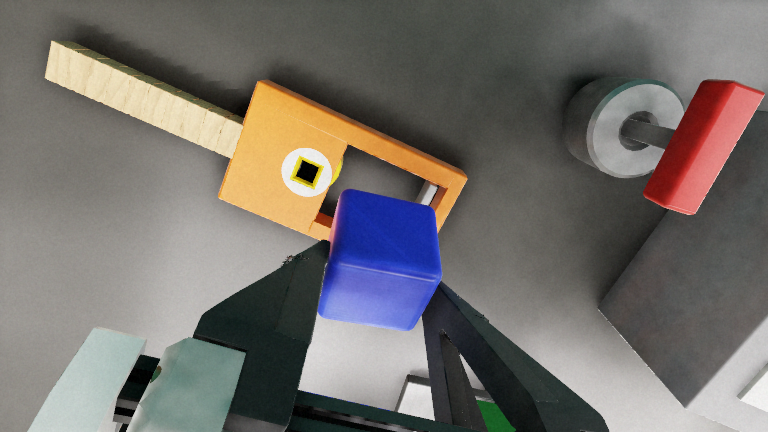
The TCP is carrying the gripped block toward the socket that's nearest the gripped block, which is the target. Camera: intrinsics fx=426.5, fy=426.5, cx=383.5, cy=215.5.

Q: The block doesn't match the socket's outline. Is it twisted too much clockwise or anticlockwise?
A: anticlockwise

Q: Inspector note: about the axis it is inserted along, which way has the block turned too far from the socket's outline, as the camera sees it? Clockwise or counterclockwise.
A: counterclockwise

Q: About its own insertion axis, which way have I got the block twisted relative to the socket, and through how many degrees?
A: Counterclockwise, through 10 degrees.

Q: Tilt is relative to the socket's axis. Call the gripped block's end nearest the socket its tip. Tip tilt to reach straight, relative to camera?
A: 22° away from the camera.

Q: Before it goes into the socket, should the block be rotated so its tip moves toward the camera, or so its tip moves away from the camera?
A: It should be rotated so its tip moves away from the camera.

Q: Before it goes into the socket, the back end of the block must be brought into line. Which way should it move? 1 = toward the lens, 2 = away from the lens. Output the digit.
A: 1
